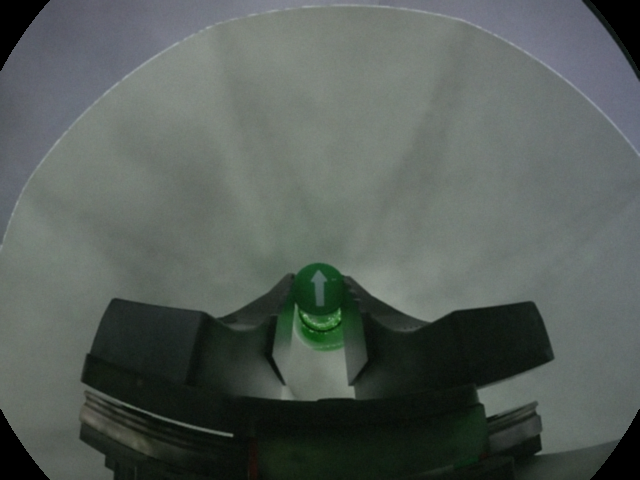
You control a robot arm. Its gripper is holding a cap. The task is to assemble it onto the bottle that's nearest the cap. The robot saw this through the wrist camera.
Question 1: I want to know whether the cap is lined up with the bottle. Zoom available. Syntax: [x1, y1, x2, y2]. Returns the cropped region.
[260, 230, 370, 340]
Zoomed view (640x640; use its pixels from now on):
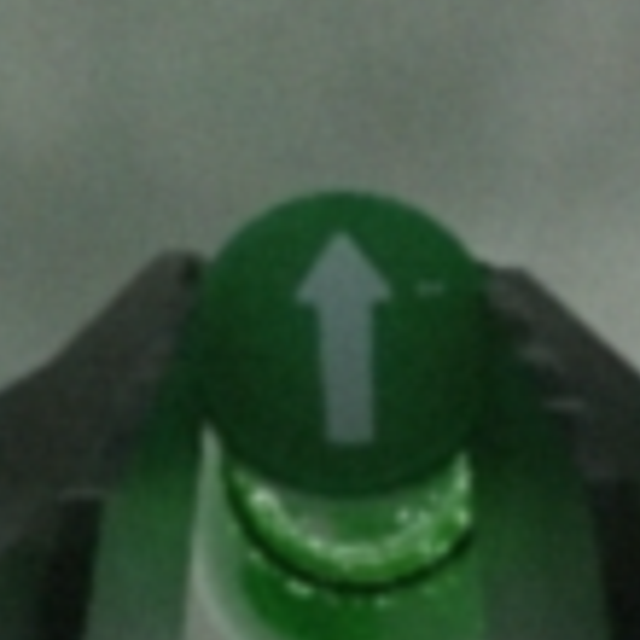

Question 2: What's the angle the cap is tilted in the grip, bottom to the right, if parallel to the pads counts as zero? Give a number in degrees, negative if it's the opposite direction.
-1

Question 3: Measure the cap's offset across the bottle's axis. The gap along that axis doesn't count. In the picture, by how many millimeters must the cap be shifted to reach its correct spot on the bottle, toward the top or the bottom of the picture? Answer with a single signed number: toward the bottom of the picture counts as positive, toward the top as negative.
+7.3 mm

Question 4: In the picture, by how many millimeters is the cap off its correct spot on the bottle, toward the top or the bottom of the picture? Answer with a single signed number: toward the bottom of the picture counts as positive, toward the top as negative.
-7.3 mm

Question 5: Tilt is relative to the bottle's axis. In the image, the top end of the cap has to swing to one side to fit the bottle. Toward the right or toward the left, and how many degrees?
Toward the left, 6°

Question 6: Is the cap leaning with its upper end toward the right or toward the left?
Its upper end is leaning toward the right.

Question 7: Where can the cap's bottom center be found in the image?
(342, 364)

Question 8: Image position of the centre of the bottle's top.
(354, 439)

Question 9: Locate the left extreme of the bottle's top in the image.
(231, 440)

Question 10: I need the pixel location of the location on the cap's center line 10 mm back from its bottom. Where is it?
(344, 344)

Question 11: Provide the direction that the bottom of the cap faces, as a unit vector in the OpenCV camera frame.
[-0.03, 0.38, 0.92]

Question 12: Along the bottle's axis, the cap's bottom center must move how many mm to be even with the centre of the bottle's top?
Can't tell exactly when looking along the axis: probably 0 to 11 mm. A side view would settle it.

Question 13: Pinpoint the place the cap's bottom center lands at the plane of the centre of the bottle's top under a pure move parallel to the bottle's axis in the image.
(344, 369)

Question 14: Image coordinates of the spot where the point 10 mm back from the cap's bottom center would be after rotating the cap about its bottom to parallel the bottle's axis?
(334, 343)

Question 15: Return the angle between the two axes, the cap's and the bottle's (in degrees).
6°
